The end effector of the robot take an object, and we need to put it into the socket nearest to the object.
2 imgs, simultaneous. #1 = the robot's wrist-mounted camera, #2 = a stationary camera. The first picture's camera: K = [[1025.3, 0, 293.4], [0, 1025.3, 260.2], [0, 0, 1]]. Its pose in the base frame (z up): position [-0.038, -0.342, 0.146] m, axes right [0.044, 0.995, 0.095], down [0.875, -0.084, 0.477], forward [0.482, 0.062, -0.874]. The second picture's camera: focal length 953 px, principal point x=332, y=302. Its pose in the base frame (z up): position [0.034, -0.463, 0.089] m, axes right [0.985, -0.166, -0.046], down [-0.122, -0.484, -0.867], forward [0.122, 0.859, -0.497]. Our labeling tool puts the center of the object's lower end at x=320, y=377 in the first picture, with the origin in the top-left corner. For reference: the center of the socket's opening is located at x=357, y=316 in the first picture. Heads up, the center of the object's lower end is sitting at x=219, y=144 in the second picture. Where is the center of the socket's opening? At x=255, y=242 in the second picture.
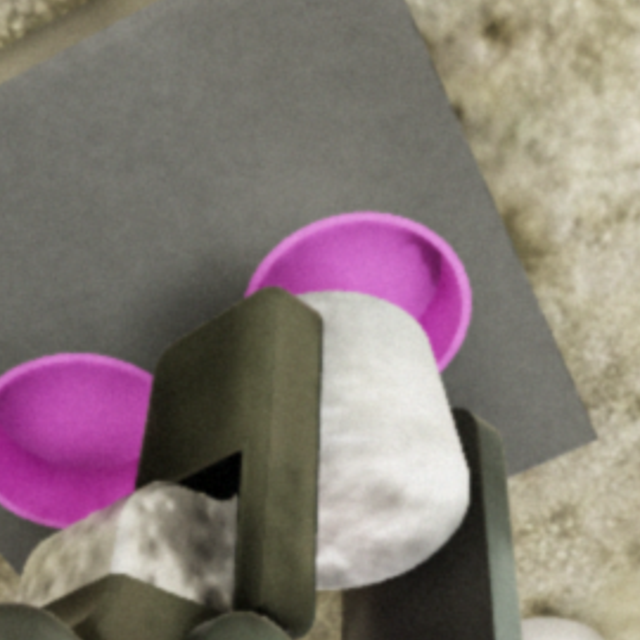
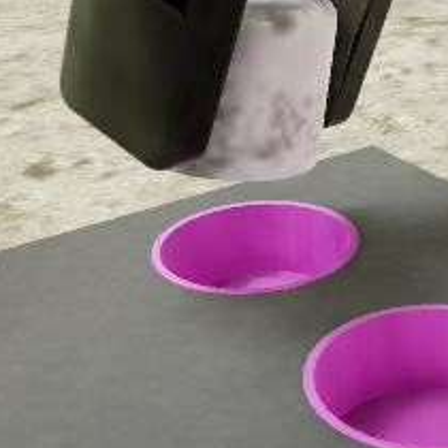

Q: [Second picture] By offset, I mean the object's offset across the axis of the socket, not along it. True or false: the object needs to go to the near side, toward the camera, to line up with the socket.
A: False
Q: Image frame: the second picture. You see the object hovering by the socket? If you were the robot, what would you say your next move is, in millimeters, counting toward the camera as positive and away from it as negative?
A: -8 mm
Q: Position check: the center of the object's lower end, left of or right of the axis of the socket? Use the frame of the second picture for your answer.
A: Left
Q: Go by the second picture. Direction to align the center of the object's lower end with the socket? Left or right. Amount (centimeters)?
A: 0.4 cm right
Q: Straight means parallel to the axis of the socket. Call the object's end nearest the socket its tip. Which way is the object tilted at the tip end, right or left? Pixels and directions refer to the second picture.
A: Left
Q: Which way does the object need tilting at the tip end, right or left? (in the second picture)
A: Right
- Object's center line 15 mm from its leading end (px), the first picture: x=336, y=471
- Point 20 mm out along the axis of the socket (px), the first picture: x=380, y=398
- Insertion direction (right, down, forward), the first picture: [-0.10, -0.48, 0.87]
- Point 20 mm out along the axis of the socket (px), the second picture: x=244, y=123
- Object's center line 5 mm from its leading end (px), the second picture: x=222, y=110
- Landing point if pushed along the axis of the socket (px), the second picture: x=233, y=267
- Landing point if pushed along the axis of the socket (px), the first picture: x=303, y=296
